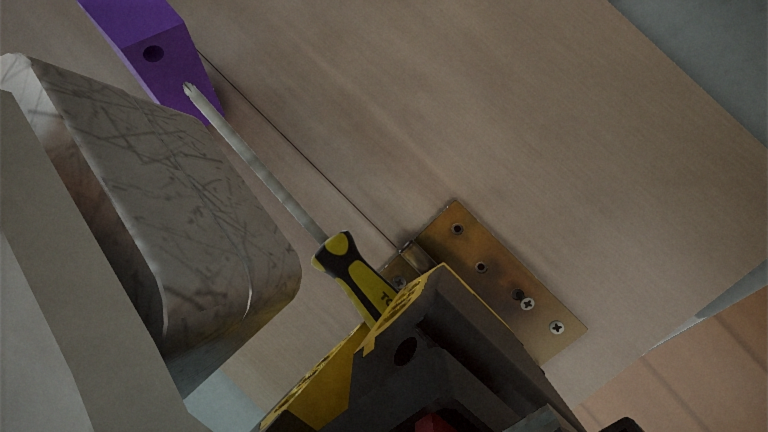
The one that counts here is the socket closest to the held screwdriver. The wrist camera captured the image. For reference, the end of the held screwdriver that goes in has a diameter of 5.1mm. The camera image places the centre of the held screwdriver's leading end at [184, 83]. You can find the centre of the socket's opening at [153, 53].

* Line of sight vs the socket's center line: 46.7°
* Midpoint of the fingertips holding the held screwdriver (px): [396, 312]
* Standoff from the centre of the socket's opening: 16.2 mm
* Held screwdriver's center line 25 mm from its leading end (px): [222, 126]
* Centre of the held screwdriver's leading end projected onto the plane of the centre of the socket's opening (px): [159, 55]
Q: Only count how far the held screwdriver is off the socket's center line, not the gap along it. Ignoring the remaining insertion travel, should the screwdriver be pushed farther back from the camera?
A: No.
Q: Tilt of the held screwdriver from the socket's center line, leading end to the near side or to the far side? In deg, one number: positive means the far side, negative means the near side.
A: -0.6
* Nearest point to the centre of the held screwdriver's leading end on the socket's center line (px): [178, 82]
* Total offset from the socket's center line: 2.6 mm
